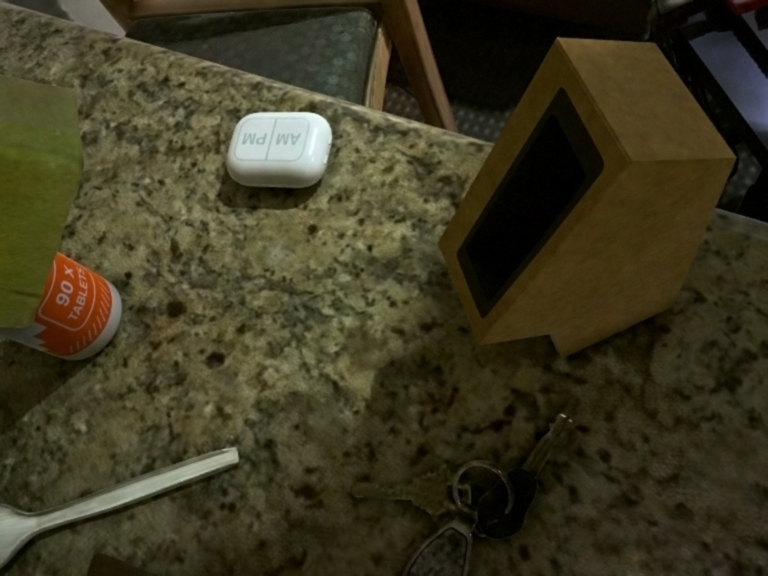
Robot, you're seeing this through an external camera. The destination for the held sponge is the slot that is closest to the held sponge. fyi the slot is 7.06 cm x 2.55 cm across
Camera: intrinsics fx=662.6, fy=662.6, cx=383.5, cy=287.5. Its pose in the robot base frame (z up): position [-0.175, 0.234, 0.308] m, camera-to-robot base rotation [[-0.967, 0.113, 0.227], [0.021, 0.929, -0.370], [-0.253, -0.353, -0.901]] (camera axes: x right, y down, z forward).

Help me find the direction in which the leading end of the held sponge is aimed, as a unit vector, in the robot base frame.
[-0.64, -0.17, -0.75]
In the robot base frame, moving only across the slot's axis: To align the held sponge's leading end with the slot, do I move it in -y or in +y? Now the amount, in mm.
3.4 mm +y
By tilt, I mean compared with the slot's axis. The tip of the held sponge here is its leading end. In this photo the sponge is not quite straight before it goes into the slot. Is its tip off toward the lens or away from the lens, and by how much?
Away from the lens, 13°
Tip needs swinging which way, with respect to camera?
Toward the camera.
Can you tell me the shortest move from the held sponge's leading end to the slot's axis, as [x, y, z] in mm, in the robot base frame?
[4.3, 3.4, -7.8]
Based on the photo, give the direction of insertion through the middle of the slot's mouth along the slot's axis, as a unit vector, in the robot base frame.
[-0.81, -0.22, -0.54]
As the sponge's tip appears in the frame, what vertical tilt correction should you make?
Tip tilted up
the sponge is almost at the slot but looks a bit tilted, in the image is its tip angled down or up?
its tip is angled down.
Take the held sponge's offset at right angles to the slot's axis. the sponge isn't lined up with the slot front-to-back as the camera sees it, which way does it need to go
back, away from the camera
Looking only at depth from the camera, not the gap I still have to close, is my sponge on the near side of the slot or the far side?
It's on the near side.
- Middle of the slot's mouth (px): [517, 218]
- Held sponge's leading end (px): [55, 222]
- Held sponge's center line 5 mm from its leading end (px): [32, 220]
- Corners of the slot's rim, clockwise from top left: [552, 112], [588, 176], [488, 305], [464, 248]
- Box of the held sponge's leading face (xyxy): [30, 90, 89, 329]
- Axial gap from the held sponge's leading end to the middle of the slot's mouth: 138.1 mm
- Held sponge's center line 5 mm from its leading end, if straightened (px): [31, 224]
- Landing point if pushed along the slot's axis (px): [528, 196]
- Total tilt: 16°
